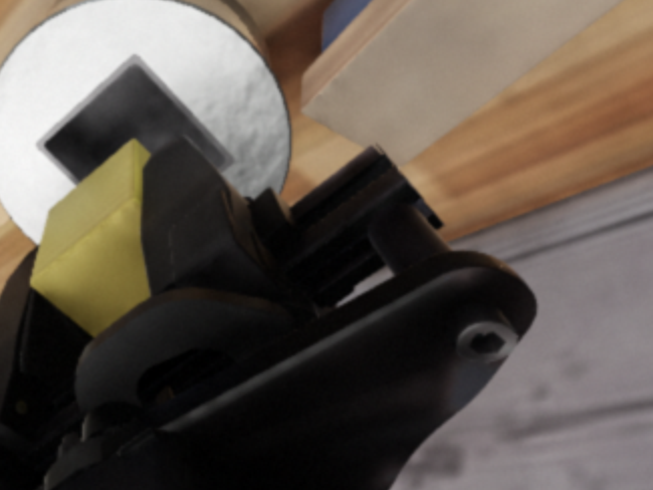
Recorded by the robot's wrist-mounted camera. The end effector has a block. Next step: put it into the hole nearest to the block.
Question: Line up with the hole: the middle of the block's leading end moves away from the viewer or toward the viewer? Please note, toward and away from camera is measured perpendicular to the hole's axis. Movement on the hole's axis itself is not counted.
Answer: toward
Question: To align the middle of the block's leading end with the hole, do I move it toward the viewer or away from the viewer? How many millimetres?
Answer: toward, 12.8 mm
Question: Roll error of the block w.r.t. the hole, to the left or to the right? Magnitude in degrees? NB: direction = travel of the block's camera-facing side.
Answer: right, 0.4 degrees
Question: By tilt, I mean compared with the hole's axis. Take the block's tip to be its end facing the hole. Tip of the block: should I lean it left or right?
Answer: Right.
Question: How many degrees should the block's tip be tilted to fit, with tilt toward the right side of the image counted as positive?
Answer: 3.5°
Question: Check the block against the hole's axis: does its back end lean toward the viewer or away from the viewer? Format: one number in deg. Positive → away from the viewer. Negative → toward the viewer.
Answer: 1.0
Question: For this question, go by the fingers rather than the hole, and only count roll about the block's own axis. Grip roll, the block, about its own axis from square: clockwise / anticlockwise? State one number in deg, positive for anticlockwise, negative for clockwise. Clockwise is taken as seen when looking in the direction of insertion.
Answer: -1.0
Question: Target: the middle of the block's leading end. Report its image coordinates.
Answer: (133, 214)
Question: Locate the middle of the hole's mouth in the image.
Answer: (134, 152)
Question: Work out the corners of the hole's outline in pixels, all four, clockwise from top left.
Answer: (41, 145), (135, 61), (227, 160), (133, 233)
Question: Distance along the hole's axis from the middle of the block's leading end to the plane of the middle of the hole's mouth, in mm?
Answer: 6.7 mm
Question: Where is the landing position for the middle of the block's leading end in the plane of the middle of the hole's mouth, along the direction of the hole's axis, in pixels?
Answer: (134, 201)
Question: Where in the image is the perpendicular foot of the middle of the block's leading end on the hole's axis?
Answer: (132, 164)
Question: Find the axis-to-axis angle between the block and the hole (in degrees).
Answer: 3.6 degrees
